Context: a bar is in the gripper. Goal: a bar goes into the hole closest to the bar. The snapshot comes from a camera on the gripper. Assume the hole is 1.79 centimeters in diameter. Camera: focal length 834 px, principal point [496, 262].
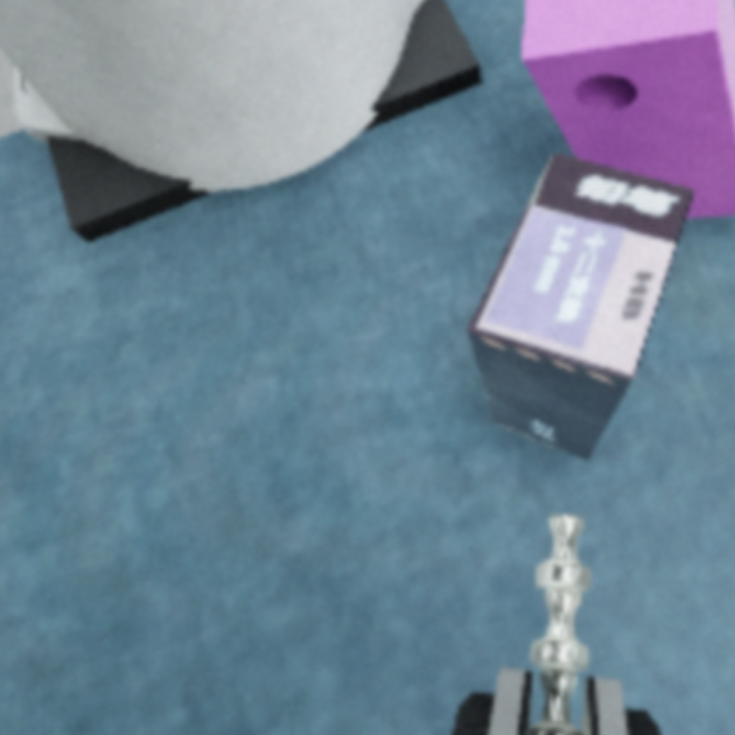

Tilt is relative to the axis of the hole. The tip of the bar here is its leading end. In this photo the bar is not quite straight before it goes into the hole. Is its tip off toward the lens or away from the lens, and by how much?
Away from the lens, 9°
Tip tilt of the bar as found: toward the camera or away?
As found, the tip is tilted 9° away from the camera.
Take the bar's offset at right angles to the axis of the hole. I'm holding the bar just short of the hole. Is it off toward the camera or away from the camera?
It's off toward the camera.
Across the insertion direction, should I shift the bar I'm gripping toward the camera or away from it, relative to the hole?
I should shift it away from the camera.
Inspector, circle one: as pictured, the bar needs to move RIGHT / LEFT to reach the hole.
Right
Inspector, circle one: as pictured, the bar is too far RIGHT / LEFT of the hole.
Left
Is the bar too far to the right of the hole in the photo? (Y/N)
N
